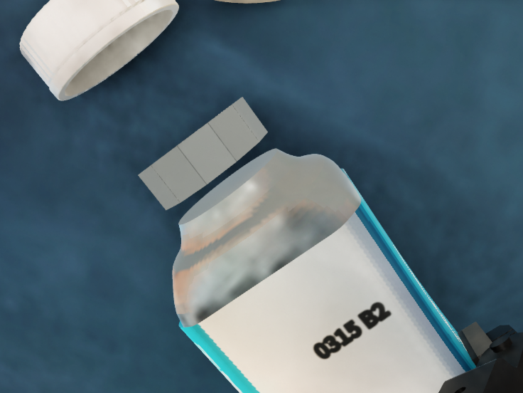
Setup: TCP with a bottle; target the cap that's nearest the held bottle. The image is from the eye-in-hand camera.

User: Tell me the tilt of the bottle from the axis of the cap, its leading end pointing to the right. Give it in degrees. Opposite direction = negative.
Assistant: 1

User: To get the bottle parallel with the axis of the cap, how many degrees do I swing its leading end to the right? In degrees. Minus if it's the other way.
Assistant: -1

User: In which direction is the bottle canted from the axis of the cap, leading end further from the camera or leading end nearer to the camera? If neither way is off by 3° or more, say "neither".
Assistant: neither

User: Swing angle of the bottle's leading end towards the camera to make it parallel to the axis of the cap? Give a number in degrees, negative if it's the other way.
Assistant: 1

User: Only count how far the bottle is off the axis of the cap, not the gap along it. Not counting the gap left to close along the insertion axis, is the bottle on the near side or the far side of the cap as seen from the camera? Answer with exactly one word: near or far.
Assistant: near

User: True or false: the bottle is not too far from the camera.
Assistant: True
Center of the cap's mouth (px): (119, 53)
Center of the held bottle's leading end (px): (189, 135)
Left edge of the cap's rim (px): (66, 96)
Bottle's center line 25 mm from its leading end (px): (247, 210)
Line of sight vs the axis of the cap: 80°
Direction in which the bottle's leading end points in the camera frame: [-0.59, -0.78, -0.20]
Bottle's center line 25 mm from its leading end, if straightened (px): (249, 208)
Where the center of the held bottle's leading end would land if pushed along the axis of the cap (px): (118, 48)
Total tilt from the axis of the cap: 2°
